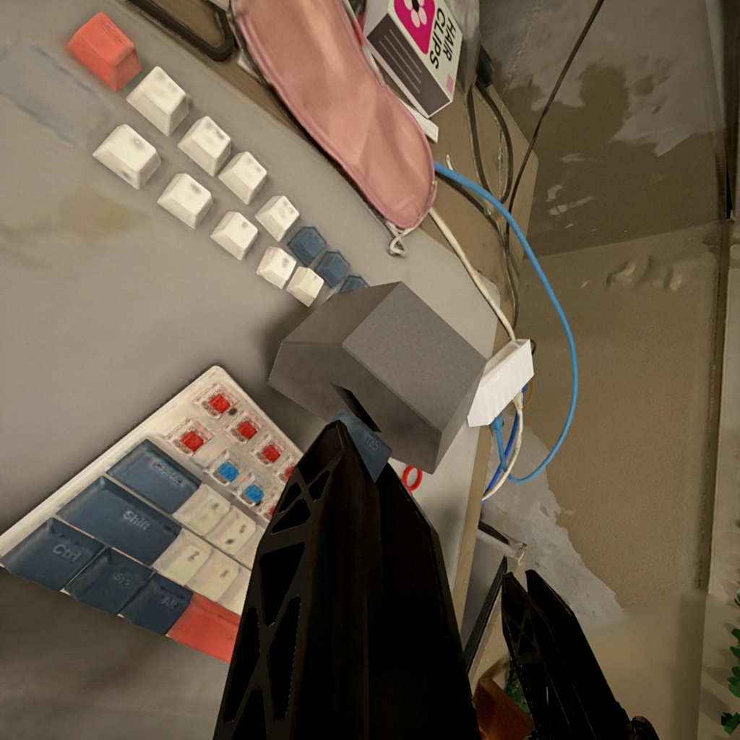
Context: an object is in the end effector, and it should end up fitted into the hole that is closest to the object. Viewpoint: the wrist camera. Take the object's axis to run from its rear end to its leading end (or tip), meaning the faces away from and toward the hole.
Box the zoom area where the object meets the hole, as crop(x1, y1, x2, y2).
crop(290, 340, 470, 520)
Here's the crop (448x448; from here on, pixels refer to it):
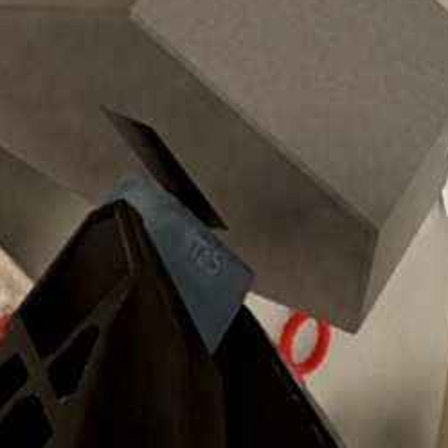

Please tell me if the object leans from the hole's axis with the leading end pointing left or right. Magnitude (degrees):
4° left

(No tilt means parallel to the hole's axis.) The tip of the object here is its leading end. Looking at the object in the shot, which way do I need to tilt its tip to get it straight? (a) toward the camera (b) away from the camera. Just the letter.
b

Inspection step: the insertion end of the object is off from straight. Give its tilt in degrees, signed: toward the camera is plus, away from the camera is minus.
7°

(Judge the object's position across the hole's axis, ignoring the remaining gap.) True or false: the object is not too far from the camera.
True

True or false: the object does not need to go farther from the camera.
False
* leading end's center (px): (202, 225)
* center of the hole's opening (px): (169, 174)
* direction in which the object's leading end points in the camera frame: [0.55, -0.77, 0.32]
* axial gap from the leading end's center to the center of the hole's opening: 4.4 mm
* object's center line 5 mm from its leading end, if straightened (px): (182, 252)
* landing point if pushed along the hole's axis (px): (220, 202)
